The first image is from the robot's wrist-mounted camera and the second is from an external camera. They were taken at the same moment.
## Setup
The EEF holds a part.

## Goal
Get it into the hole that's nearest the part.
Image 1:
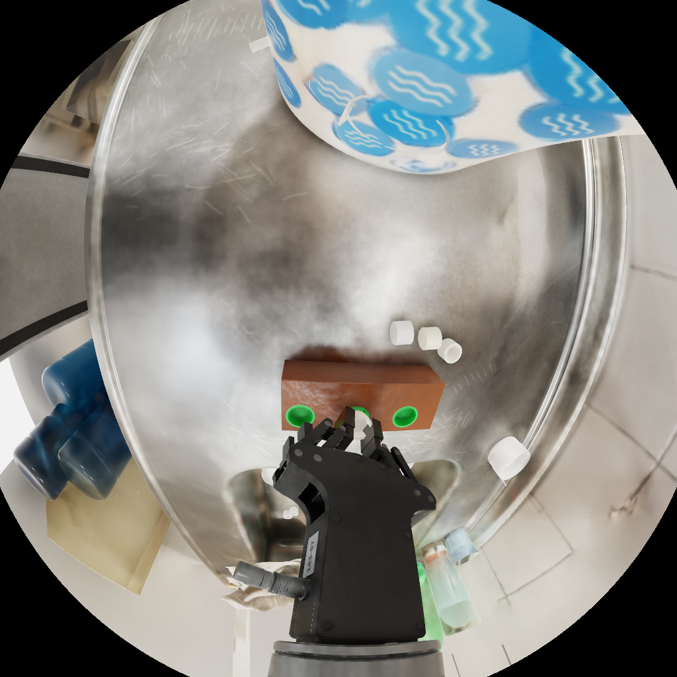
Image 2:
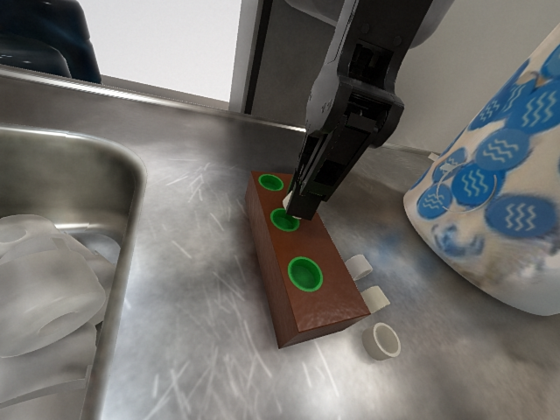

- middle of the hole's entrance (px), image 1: [355, 418]
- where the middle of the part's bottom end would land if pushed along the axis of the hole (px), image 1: [353, 415]
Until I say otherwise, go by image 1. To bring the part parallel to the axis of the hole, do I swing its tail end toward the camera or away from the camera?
away
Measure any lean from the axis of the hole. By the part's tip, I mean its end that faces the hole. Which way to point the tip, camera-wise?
Toward the camera.
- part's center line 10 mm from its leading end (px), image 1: [358, 426]
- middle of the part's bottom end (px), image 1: [355, 422]
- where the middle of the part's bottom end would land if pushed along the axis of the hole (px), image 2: [288, 217]
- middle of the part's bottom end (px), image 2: [292, 209]
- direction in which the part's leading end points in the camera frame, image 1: [-0.12, 0.03, 0.99]
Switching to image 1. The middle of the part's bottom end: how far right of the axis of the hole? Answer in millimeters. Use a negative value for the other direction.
-0.3
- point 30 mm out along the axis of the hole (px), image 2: [299, 188]
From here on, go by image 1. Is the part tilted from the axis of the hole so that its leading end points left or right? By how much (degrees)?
left, 6°
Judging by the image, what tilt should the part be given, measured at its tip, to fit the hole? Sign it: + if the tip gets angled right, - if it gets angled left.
6°
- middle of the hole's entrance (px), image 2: [285, 219]
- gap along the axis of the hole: 8.8 mm
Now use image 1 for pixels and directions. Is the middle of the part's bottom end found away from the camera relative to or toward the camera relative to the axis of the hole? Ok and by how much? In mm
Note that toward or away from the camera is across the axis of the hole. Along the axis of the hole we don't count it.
toward, 3.2 mm
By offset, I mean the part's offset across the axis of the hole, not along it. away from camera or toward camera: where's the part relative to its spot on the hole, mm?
toward camera, 3.2 mm
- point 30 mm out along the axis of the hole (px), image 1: [362, 444]
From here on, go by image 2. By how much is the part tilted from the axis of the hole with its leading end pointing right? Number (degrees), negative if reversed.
-17
